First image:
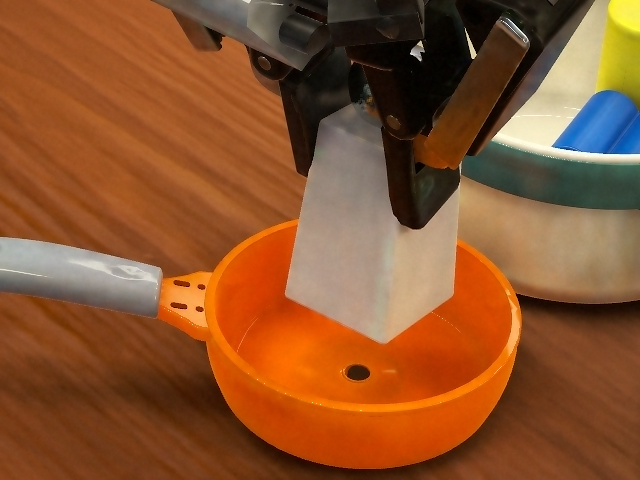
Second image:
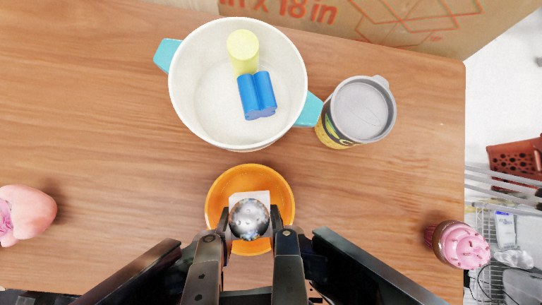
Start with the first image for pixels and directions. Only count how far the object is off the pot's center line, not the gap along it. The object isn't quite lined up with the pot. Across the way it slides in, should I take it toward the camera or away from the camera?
away
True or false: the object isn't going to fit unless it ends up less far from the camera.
False
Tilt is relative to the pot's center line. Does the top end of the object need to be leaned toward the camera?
Yes
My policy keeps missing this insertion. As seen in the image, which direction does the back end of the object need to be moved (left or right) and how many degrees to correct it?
Left, 2 degrees
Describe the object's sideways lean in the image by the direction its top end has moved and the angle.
Right, 2°
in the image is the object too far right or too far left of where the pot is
too far right
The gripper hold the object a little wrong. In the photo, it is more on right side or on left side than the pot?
Right side
